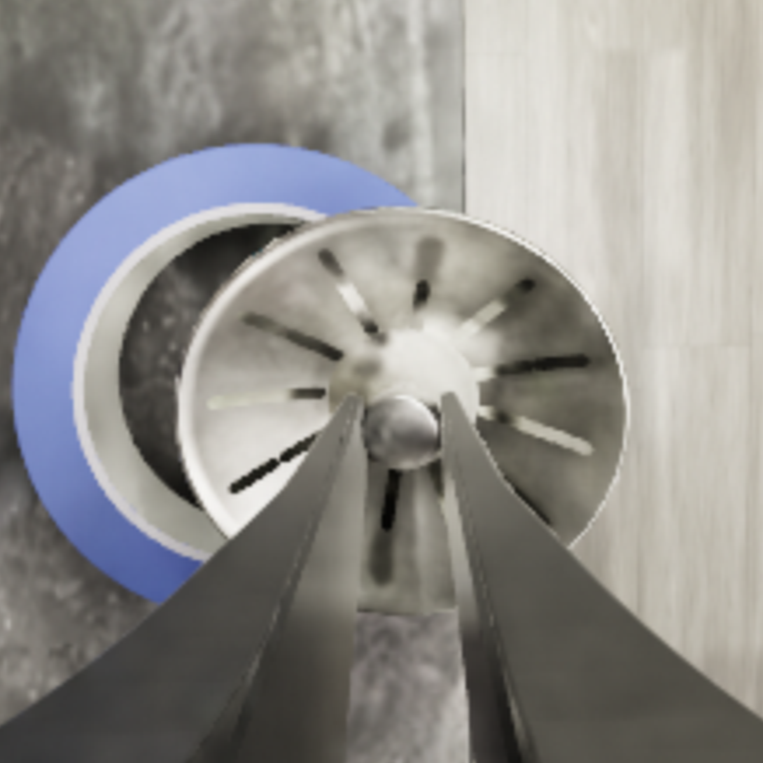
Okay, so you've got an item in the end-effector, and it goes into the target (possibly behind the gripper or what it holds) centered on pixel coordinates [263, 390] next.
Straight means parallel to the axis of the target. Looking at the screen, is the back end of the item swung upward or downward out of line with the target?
downward
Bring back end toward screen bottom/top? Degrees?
Toward screen top, 16°
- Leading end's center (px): [402, 394]
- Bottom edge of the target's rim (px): [266, 561]
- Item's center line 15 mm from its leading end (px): [401, 430]
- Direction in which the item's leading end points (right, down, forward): [0.00, -0.35, 0.94]
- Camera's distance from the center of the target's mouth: 15.9 cm
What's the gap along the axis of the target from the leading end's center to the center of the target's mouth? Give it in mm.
Hard to tell from nearly end-on: roughly 1 to 18 mm. A side view would help.
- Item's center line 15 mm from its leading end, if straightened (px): [408, 408]
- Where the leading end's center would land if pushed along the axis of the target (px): [398, 384]
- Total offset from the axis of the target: 30 mm
